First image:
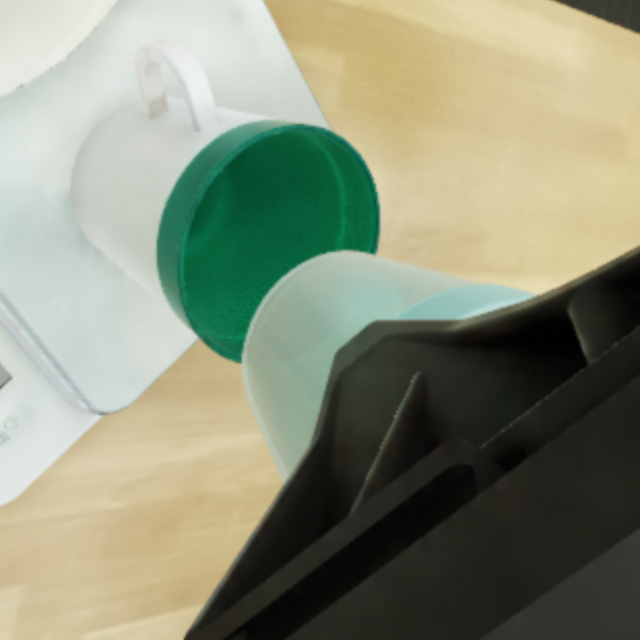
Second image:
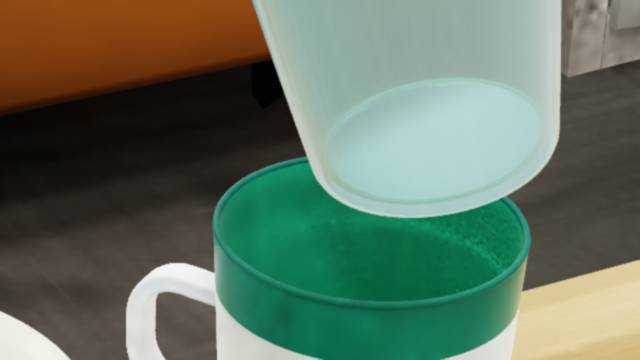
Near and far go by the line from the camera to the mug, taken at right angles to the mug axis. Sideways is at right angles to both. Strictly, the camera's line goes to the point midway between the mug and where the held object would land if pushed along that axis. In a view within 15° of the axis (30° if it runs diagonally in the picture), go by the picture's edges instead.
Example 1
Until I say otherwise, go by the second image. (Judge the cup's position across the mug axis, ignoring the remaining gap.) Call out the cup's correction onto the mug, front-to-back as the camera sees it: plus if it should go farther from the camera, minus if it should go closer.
+16.8 mm
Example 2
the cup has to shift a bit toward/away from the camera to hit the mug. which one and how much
away, 16.8 mm
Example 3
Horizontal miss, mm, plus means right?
13.2 mm
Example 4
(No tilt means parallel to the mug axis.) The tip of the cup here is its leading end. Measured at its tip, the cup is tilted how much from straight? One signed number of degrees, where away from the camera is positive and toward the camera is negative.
+7°
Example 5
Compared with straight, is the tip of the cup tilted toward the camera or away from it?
The tip is tilted 7° away from the camera.
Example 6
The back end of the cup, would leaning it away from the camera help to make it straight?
Yes
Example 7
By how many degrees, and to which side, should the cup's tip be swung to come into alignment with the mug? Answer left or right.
12 degrees, left
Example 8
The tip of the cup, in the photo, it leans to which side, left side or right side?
right
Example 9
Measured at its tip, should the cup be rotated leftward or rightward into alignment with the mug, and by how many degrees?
Leftward, 12°
